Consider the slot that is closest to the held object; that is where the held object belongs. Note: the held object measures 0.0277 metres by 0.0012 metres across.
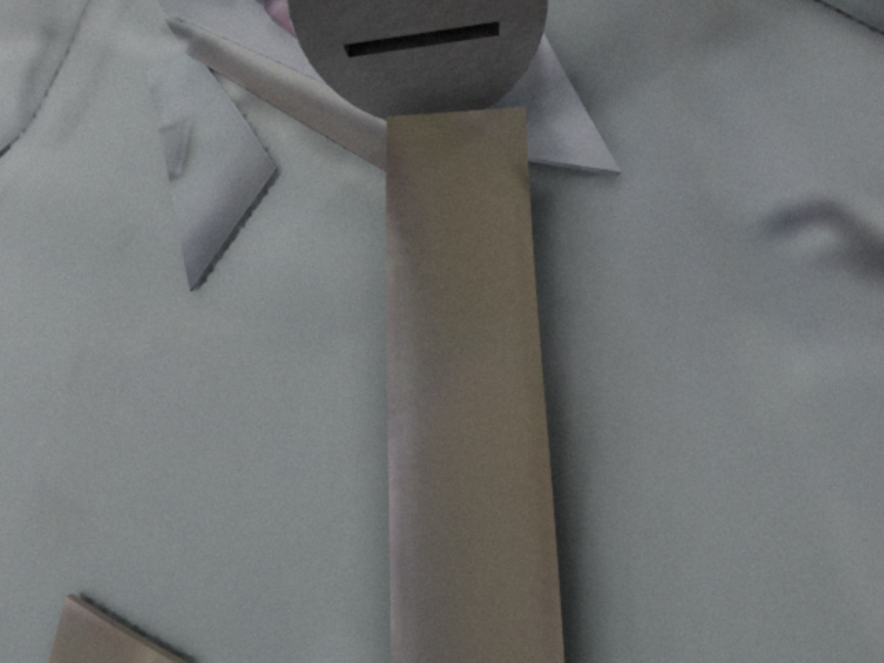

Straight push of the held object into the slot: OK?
Not yet. Tilt the held object's tail end 7° nearer to the camera, pivoting on its leading end. Shift the held object 6.1 mm to the left and 7.3 mm nearer to the camera. Then slide it straight in.
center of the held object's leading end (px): [454, 111]
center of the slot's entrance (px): [420, 40]
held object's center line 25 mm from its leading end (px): [460, 232]
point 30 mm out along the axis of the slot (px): [422, 181]
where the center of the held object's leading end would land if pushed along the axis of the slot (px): [452, 73]
